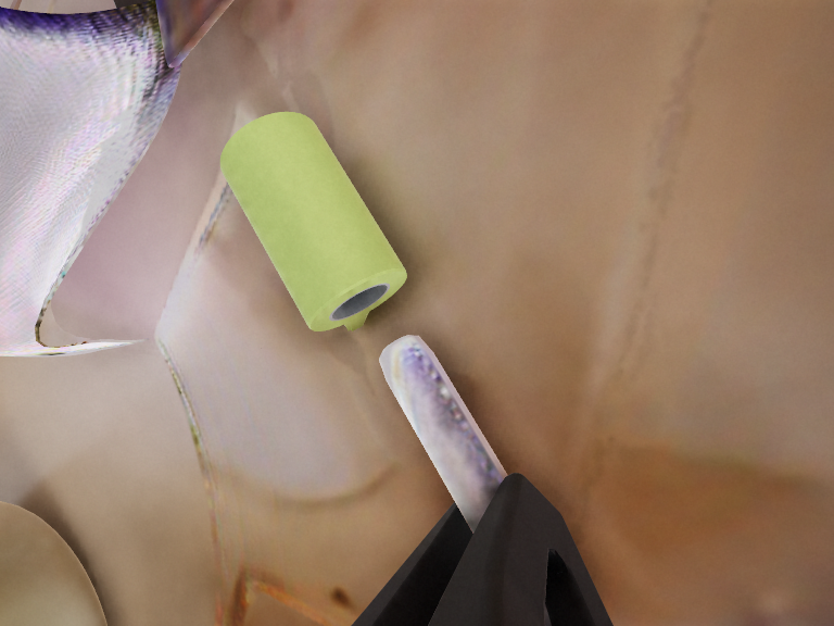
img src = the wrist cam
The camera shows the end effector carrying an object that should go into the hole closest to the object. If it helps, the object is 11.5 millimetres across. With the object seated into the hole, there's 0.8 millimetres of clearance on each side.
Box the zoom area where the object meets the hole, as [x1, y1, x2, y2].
[250, 250, 540, 540]
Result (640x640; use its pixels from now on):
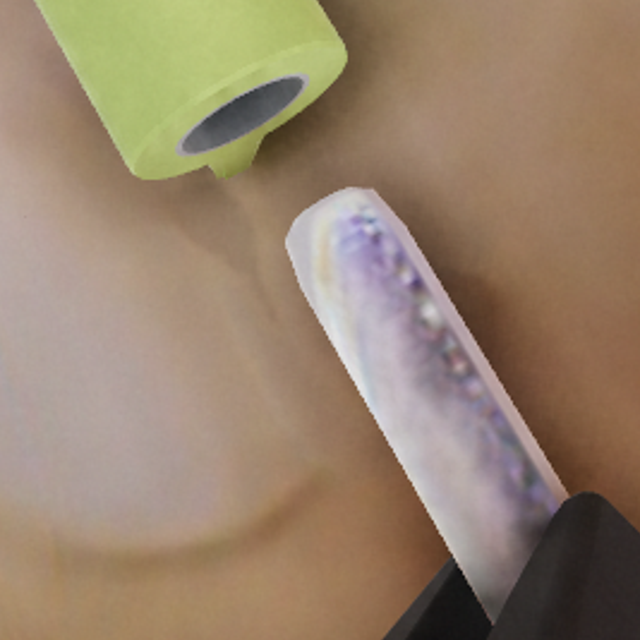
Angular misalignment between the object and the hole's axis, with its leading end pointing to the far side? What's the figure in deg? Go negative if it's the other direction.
4
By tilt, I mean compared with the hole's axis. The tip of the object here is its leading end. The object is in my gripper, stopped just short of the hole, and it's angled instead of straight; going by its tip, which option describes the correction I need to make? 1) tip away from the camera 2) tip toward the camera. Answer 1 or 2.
2
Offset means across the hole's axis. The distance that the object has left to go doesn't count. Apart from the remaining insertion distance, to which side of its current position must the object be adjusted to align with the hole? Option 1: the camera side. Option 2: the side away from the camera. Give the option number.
1
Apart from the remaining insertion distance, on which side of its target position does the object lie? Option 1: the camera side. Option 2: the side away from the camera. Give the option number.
2
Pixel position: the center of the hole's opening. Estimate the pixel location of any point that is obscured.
(243, 115)
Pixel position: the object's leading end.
(324, 206)
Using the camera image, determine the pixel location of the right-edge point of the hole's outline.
(303, 80)
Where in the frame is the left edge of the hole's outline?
(183, 151)
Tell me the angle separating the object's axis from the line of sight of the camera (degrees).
78°
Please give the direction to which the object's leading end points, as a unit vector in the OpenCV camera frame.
[-0.51, -0.83, 0.24]
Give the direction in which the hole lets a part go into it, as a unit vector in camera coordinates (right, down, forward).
[-0.51, -0.84, 0.17]
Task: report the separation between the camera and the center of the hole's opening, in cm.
9.7 cm
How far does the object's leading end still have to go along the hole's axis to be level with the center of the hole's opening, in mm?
11 mm
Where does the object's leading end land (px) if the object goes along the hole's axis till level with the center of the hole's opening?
(267, 110)
